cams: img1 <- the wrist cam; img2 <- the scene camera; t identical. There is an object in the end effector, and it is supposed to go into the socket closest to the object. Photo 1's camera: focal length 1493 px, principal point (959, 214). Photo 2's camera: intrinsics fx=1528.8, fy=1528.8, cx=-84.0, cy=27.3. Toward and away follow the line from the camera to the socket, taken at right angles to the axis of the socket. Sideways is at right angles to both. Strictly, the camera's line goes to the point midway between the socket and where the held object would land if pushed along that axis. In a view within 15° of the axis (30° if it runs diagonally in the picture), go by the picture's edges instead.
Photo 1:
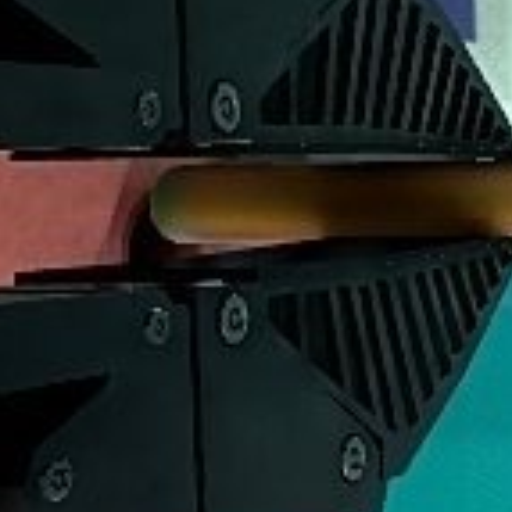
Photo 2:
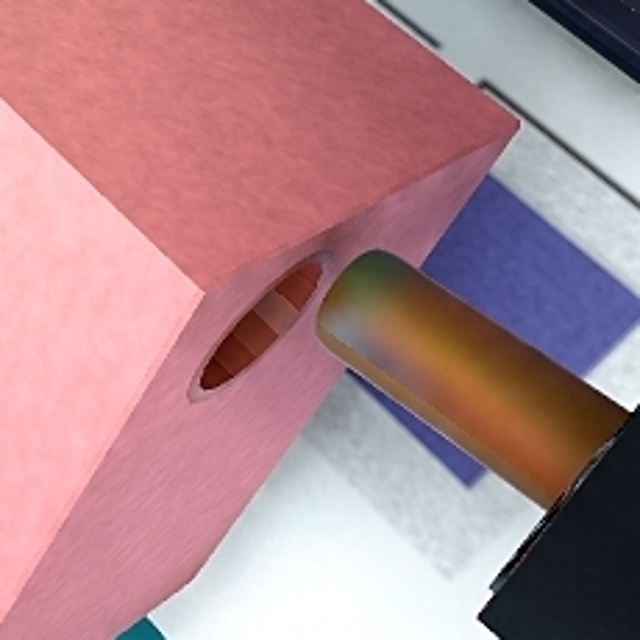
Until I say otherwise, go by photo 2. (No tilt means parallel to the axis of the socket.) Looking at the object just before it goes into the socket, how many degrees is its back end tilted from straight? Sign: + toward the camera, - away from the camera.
+5°

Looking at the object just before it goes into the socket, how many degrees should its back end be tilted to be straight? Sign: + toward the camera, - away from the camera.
-5°

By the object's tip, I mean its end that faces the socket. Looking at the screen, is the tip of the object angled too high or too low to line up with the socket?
Too low

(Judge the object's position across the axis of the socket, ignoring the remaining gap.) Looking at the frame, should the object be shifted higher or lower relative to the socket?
Lower

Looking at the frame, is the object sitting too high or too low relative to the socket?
Too high
